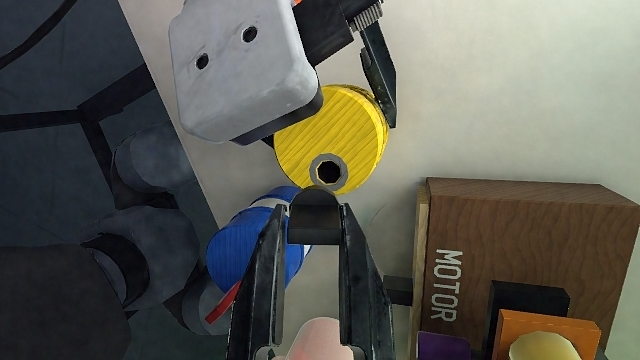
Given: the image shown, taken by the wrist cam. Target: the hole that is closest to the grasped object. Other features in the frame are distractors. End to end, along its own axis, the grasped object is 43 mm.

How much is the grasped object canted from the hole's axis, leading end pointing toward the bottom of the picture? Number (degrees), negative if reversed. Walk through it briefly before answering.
Leading end at [316, 193]
30 mm back along its center line: [314, 220]
If it were straight, that would be at [296, 216]
The difference has a component of 3.5 px toward the bottom of the picture
At about 2.29 px/mm, that's 3.5 / 2.29 = 1.5 mm
Its tail end leans asin(1.5 / 30) = 3° that way, so its leading end points toward the top of the picture
=> -3

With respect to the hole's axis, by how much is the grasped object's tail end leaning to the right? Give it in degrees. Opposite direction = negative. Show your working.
Leading end at [316, 193]
30 mm back along its center line: [314, 220]
If it were straight, that would be at [296, 216]
The difference has a component of 17.5 px to the right
At about 2.38 px/mm, that's 17.5 / 2.38 = 7.4 mm
Its tail end leans asin(7.4 / 30) = 14° that way, so its leading end points to the left
=> 14

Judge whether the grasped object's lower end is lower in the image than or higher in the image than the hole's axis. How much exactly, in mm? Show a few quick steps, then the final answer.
Leading end at [316, 193], hole at [328, 172]
Gap along the axis ≈ 24.0 mm
Pushed straight in, it lands at [327, 179]
Its miss has a component of 7.0 px toward the bottom of the picture
Scale that way ≈ 1.72 px/mm
Offset = 7.0 / 1.72 = 4.1 mm
=> lower, 4.1 mm

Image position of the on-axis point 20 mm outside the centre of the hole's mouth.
[319, 183]
